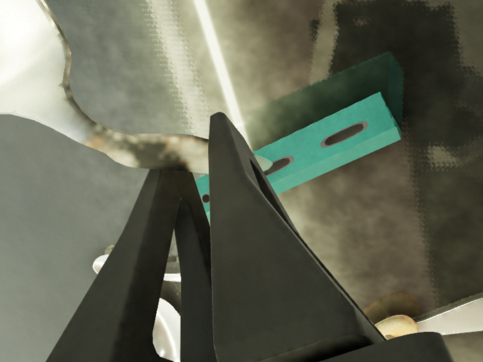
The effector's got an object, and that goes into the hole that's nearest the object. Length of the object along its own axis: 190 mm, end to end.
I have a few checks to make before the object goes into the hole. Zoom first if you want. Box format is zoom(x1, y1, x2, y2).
zoom(230, 120, 330, 220)
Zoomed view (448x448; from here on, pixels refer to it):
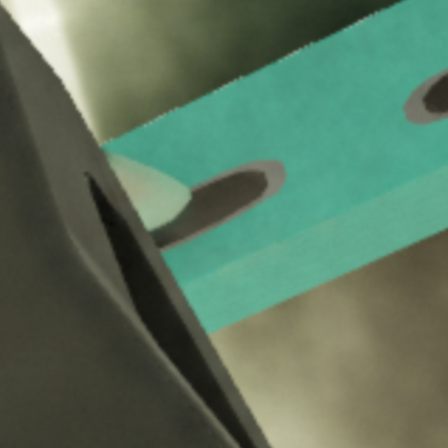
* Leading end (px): [146, 226]
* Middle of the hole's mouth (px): [187, 215]
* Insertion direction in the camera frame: [0.34, 0.05, 0.94]
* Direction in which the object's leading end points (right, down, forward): [0.33, 0.05, 0.94]
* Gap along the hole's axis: 10.0 mm
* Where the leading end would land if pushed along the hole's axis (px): [179, 234]
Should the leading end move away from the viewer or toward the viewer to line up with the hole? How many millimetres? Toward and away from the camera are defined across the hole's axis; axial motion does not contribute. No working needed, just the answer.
Toward, 0.3 mm
